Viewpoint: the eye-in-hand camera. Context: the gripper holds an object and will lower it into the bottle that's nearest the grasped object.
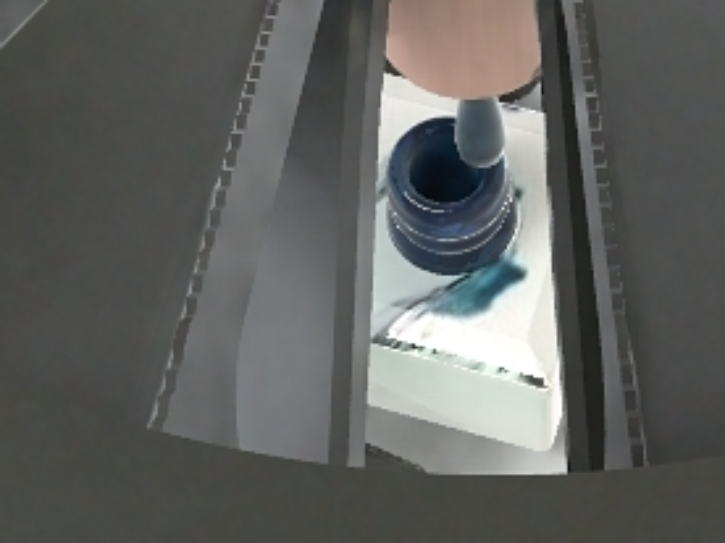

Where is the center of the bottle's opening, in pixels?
[446, 165]
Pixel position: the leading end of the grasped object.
[481, 152]
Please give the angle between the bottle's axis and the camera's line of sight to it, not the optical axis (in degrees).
24
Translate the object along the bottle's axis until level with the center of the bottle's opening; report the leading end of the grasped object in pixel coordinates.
[483, 169]
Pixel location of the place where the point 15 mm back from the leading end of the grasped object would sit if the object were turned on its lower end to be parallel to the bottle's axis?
[475, 80]
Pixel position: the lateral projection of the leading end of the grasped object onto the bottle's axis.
[443, 147]
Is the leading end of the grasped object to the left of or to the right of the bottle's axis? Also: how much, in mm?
3.5 mm right
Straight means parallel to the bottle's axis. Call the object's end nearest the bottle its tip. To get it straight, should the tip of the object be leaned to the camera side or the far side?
Lean it 2° to the far side.
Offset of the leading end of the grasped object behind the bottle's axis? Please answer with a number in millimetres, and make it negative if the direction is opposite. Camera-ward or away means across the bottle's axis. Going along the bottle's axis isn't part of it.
-0.9
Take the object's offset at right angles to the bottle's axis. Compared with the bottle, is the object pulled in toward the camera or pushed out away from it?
Pulled in
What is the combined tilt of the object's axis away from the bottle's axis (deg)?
2
